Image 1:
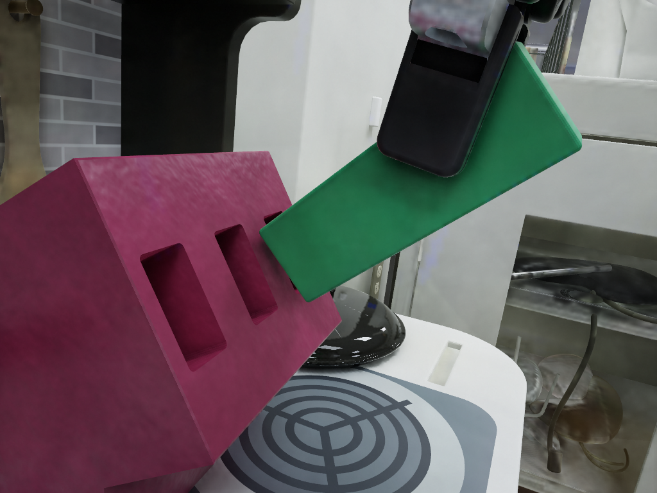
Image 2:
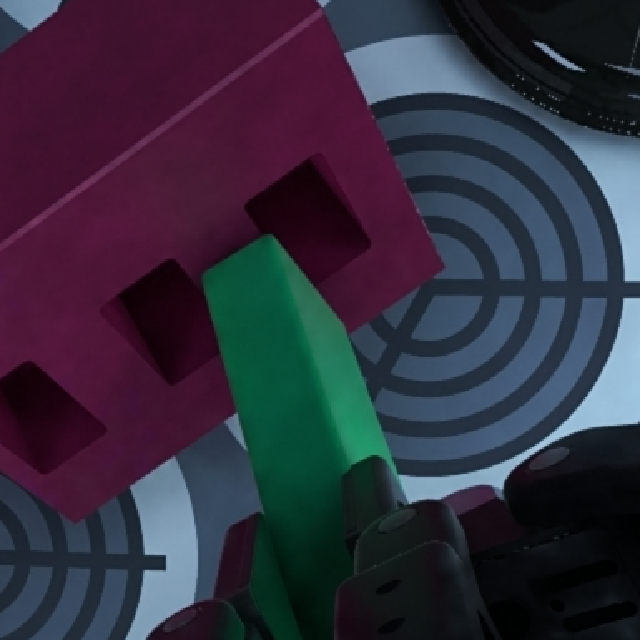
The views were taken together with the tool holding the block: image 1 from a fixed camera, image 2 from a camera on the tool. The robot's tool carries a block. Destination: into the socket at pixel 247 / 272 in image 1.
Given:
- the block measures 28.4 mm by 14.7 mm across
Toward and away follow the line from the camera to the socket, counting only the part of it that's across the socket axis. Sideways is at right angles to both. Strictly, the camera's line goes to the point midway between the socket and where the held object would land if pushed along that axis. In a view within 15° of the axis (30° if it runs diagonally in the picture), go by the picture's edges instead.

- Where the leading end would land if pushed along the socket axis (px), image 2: (258, 275)
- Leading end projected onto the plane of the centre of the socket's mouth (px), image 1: (277, 266)
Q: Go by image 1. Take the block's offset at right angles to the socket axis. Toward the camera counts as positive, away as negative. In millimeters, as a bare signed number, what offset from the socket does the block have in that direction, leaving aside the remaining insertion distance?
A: -18.1
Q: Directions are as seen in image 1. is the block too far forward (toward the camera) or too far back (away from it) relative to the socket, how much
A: too far back, 18.1 mm
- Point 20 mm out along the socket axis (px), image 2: (217, 403)
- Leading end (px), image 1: (292, 260)
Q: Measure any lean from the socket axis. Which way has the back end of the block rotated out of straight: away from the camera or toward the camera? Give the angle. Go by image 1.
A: Toward the camera, 11°
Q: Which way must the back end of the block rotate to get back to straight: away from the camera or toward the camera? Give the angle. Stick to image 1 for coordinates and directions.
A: Away from the camera, 11°
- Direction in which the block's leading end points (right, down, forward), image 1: [-0.70, 0.45, 0.56]
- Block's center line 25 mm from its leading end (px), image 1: (346, 225)
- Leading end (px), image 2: (273, 298)
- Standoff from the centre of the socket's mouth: 6.3 mm
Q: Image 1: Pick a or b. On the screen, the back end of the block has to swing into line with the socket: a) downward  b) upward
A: a
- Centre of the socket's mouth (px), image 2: (171, 325)
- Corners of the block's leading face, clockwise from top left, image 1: (255, 232), (279, 218), (326, 286), (306, 305)
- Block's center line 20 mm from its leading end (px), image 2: (298, 377)
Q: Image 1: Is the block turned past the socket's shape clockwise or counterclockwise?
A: counterclockwise
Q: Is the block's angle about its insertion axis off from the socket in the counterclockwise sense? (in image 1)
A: Yes.
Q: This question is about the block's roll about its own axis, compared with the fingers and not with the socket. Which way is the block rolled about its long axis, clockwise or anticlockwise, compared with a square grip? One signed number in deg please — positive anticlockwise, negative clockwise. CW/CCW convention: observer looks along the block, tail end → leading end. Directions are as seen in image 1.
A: 6
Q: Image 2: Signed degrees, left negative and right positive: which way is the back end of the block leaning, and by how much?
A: -11°
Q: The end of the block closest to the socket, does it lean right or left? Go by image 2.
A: It leans right.
